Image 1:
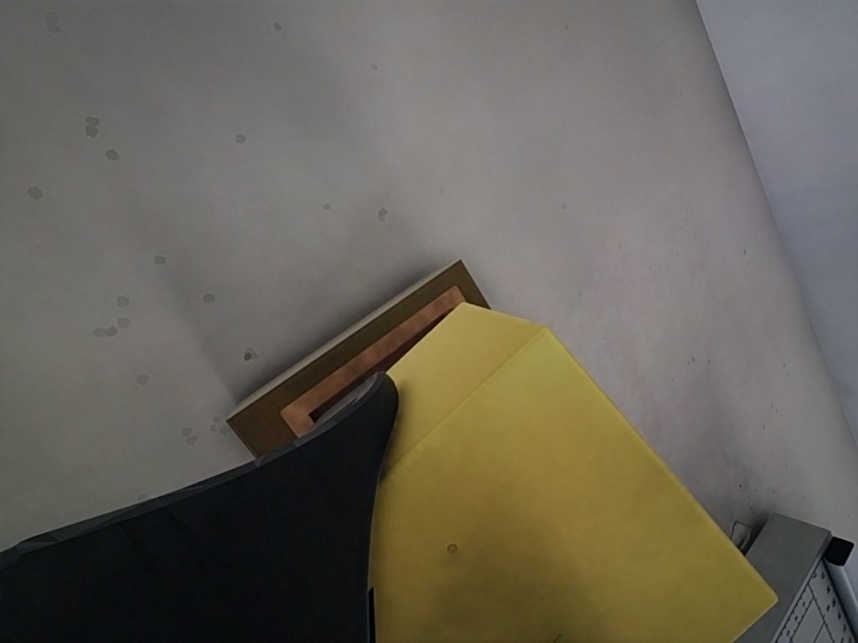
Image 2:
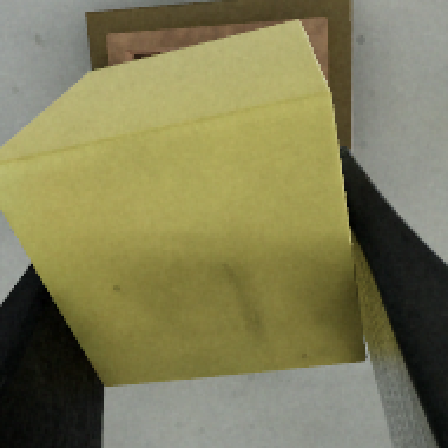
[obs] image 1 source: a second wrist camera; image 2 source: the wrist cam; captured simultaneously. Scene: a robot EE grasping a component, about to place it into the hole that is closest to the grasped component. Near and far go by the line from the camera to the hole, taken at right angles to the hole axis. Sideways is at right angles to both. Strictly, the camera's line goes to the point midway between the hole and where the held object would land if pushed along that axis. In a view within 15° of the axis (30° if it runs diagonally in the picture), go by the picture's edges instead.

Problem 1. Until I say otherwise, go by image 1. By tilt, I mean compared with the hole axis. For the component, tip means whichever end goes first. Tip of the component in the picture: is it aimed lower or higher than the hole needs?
higher
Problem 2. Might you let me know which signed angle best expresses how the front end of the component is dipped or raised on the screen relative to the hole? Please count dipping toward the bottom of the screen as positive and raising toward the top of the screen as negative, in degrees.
-17°
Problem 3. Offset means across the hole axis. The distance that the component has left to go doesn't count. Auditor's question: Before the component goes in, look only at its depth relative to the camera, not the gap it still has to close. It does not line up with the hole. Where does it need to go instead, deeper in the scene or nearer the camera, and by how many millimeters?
Deeper in the scene, 0.6 mm
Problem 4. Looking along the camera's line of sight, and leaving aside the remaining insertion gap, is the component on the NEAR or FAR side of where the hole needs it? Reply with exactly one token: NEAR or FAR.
NEAR
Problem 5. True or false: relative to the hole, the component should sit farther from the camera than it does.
True
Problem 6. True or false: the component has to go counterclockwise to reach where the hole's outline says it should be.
False.
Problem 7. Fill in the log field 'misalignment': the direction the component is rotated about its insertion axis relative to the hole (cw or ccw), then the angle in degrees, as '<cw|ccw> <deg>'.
ccw 9
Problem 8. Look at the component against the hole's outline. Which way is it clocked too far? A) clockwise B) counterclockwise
B
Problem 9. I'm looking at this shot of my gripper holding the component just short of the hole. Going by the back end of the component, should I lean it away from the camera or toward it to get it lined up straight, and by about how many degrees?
Away from the camera, 10°
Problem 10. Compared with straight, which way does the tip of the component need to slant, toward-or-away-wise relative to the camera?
Toward the camera
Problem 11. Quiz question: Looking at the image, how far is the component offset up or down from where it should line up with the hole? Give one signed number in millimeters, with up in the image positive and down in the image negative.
-0.9 mm
